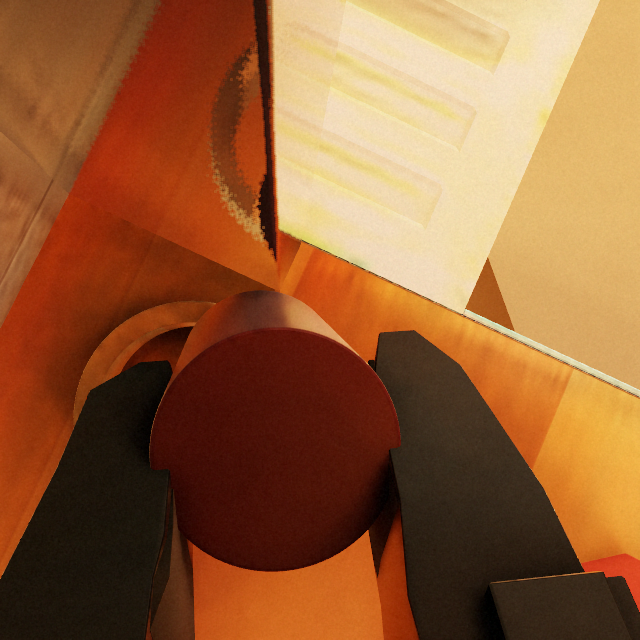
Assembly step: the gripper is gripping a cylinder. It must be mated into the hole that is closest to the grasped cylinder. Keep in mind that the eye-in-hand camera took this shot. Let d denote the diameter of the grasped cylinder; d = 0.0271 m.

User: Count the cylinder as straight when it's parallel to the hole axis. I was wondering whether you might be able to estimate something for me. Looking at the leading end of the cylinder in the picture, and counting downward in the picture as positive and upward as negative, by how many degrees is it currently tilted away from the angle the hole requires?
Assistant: -9°
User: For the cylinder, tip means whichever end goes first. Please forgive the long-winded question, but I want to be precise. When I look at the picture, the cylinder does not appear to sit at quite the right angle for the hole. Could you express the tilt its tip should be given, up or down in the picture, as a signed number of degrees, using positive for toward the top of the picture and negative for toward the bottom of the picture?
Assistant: -9°
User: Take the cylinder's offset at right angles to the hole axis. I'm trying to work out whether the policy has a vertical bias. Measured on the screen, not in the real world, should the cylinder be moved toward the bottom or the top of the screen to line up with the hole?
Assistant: Bottom
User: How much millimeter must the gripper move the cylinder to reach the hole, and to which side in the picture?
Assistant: 12.1 mm to the left
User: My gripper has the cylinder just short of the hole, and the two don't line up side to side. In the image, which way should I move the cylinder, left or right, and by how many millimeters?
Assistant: Left, 12.1 mm
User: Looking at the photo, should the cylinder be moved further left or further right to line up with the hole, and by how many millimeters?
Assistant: Further left, 12.1 mm
